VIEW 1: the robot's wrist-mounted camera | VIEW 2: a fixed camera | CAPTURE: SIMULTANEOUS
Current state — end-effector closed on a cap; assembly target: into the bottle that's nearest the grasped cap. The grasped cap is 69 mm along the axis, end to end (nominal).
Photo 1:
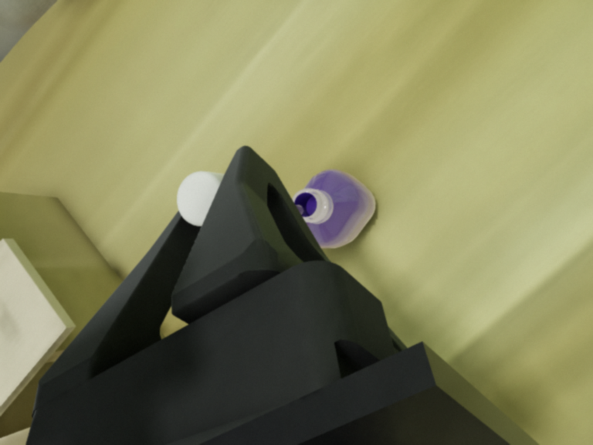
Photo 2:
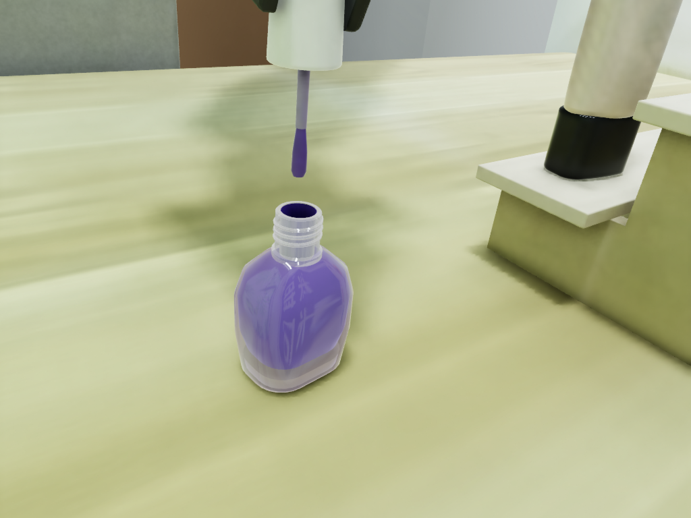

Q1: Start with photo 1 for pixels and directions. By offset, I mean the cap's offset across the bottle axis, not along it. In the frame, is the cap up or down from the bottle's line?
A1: It's down from the line in the frame.

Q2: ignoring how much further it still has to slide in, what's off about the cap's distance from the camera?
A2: it's too close
